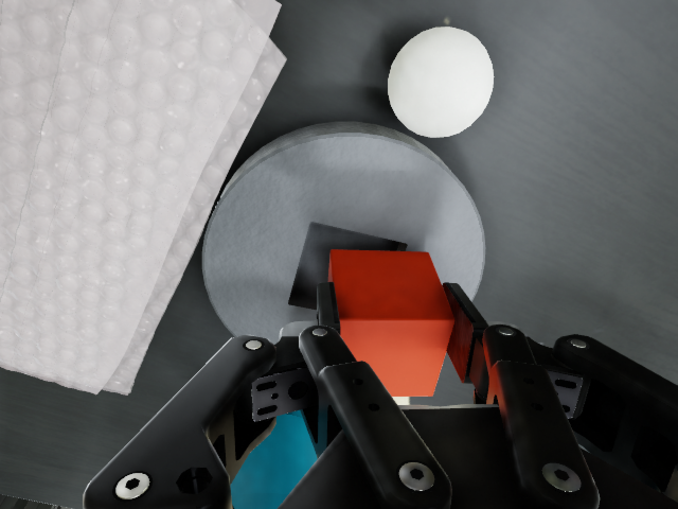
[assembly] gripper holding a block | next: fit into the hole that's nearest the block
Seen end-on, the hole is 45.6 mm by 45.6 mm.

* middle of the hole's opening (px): (345, 275)
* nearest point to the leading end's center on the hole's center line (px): (346, 280)

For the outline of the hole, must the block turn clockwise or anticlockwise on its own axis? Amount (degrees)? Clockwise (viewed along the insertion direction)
clockwise, 12°

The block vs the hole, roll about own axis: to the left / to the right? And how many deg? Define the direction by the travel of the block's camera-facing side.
left, 12°

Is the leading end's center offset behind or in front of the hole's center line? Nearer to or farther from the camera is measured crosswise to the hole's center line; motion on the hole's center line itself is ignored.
behind

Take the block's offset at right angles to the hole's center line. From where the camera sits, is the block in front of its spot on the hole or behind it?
behind
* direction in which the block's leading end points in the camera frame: [-0.06, -0.57, 0.82]

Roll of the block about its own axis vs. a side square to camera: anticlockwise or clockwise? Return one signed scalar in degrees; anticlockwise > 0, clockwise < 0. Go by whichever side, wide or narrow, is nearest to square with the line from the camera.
-15
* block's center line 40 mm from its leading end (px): (387, 354)
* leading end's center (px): (374, 288)

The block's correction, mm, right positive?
-12 mm

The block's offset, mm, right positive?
12 mm

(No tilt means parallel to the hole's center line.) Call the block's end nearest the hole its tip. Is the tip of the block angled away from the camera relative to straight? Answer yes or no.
no

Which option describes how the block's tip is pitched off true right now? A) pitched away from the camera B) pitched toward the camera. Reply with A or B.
B
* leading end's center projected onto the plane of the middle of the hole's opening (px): (373, 283)
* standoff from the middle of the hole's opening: 5 mm
